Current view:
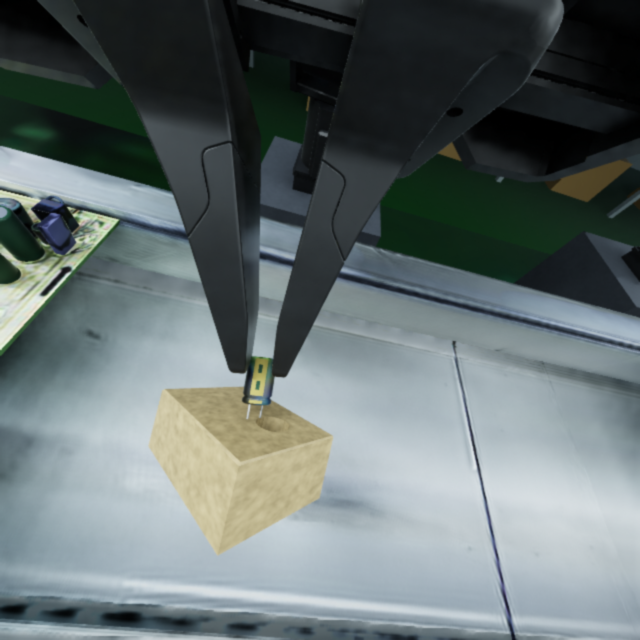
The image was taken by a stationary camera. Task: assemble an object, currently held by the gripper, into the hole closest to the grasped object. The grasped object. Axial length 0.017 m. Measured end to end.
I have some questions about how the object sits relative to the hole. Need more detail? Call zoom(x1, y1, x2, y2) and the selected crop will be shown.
zoom(190, 330, 310, 450)
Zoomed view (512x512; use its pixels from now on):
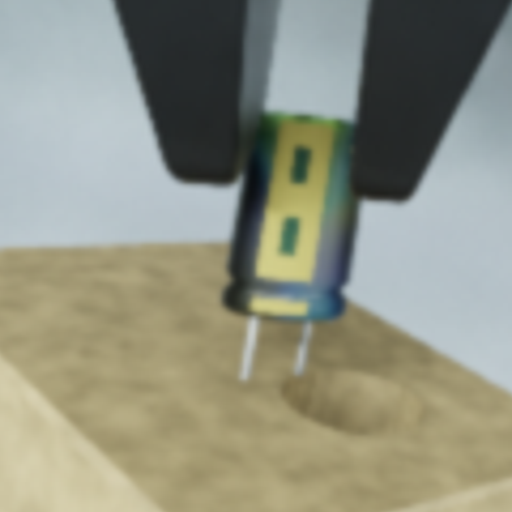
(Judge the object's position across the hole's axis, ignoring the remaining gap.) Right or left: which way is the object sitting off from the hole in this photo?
left
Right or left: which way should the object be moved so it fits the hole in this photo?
right
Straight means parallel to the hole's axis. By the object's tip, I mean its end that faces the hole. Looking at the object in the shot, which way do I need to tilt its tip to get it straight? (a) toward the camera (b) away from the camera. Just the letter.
b
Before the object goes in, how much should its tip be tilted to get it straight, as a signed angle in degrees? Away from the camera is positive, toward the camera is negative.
+11.5°
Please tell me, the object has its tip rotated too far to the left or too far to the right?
Too far to the right.
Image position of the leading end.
[272, 378]
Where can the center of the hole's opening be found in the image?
[354, 400]
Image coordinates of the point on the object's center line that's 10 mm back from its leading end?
[296, 225]
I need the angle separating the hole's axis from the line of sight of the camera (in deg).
68.1
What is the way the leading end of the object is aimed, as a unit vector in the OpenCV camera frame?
[-0.11, 0.97, -0.22]
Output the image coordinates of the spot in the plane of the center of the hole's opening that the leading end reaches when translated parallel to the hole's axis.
[270, 385]
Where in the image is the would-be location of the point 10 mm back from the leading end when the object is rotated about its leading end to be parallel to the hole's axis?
[307, 231]
